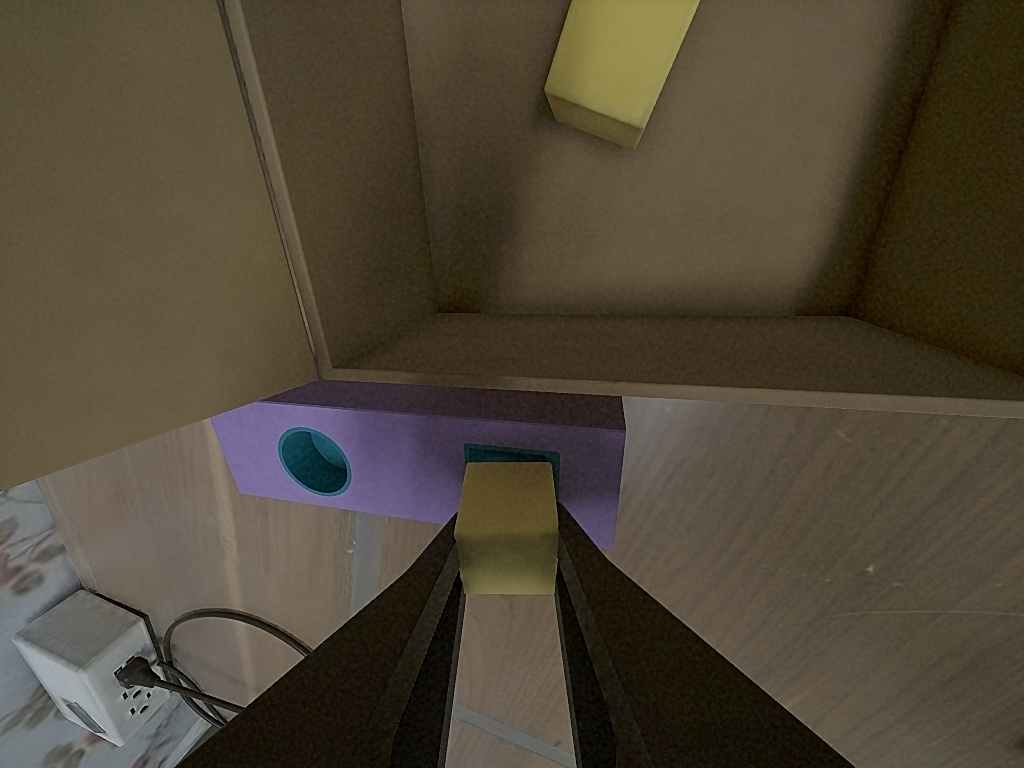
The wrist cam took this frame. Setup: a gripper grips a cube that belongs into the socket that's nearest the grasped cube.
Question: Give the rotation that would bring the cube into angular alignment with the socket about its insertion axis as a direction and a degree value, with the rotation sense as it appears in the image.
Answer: anticlockwise 1.6 deg

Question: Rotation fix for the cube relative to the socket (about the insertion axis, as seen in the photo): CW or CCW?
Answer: CCW

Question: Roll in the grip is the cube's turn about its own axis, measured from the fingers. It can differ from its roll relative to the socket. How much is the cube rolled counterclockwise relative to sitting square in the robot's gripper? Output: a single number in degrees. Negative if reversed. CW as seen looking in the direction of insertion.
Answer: -0.2

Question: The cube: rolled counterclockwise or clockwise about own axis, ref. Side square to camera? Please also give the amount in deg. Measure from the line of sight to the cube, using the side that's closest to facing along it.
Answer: counterclockwise, 2.4°

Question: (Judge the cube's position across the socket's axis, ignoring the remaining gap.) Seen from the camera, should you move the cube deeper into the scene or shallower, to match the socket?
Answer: Deeper

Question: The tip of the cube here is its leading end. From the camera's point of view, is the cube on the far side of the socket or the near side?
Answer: The near side

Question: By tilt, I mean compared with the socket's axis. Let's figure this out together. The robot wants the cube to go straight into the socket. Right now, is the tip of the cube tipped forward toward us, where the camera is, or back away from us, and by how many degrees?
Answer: Forward toward us, 2.8 degrees.

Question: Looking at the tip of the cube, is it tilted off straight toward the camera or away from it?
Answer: Toward

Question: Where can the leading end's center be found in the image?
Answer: (509, 491)

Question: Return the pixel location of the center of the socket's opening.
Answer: (511, 487)

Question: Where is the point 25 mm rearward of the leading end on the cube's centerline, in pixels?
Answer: (507, 564)

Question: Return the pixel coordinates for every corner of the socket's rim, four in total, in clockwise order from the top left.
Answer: (468, 447), (554, 456), (553, 525), (474, 514)

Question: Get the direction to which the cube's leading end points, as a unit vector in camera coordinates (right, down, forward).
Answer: [0.02, -0.49, 0.87]

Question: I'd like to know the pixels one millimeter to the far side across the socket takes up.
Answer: 2.3

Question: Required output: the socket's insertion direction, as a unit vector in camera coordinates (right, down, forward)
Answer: [0.22, -0.39, 0.90]

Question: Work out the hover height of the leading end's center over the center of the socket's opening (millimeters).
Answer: 4.8 mm

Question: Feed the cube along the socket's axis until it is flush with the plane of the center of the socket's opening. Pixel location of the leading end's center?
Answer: (513, 482)
